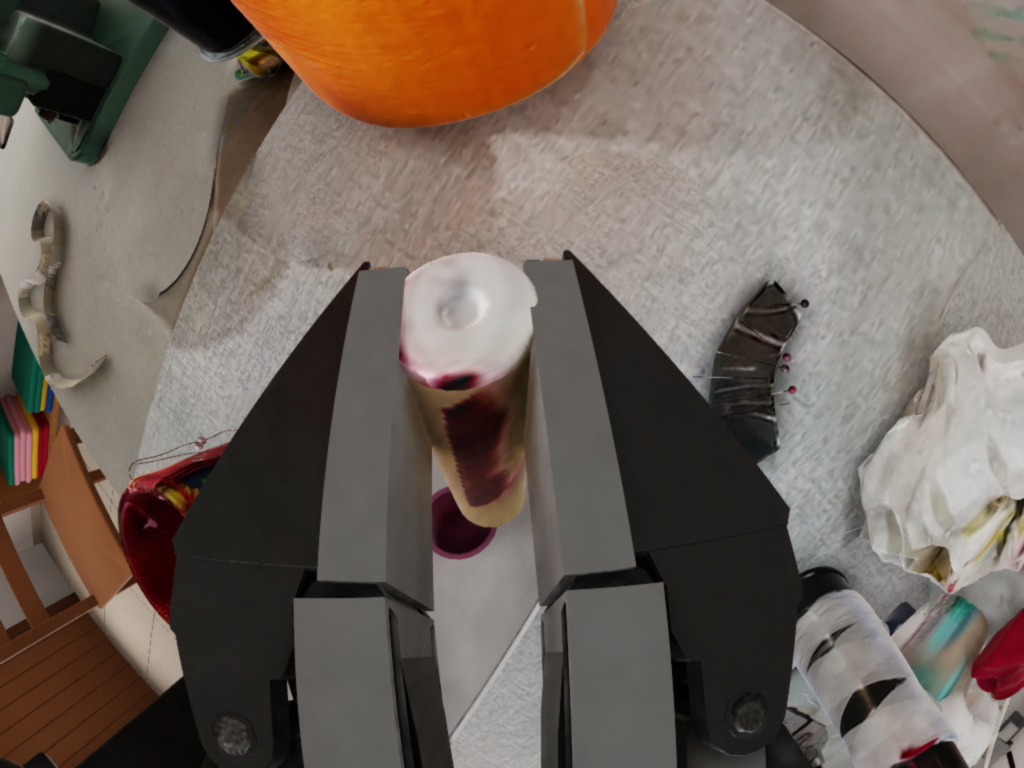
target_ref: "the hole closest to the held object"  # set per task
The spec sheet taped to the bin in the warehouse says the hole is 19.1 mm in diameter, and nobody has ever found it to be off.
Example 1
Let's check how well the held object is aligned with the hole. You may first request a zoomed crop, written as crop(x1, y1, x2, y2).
crop(350, 300, 630, 580)
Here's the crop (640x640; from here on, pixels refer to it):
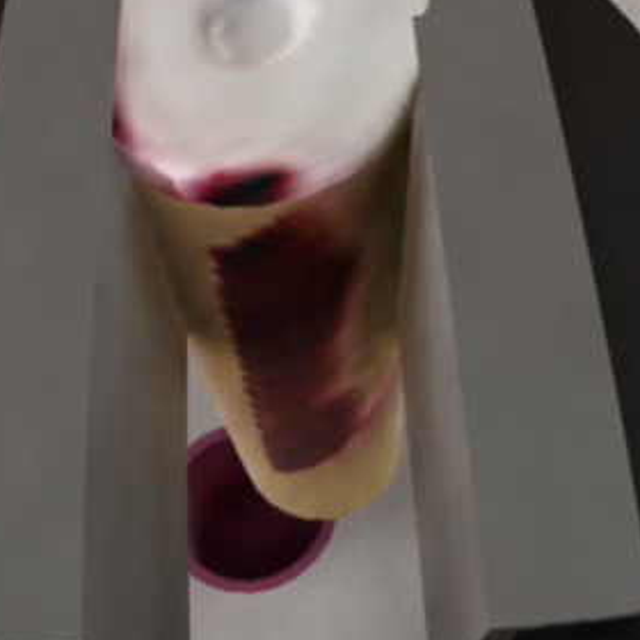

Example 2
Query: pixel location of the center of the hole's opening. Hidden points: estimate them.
[247, 505]

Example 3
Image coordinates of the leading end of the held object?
[321, 444]

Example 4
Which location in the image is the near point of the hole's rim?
[268, 577]

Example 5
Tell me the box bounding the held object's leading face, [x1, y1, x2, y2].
[243, 371, 400, 520]

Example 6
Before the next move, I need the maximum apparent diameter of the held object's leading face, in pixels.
158

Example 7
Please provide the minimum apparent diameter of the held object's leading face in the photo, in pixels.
149

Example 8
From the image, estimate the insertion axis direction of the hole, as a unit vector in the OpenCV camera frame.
[0.02, 0.58, 0.82]

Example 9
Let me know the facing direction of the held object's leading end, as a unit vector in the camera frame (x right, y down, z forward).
[0.01, 0.51, 0.86]

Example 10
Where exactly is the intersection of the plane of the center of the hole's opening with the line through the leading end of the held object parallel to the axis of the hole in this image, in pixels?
[330, 491]

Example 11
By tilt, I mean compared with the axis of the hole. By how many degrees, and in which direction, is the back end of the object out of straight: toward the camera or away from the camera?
5.0°, toward the camera

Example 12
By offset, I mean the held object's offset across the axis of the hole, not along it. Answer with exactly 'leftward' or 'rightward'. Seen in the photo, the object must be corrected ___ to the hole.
leftward
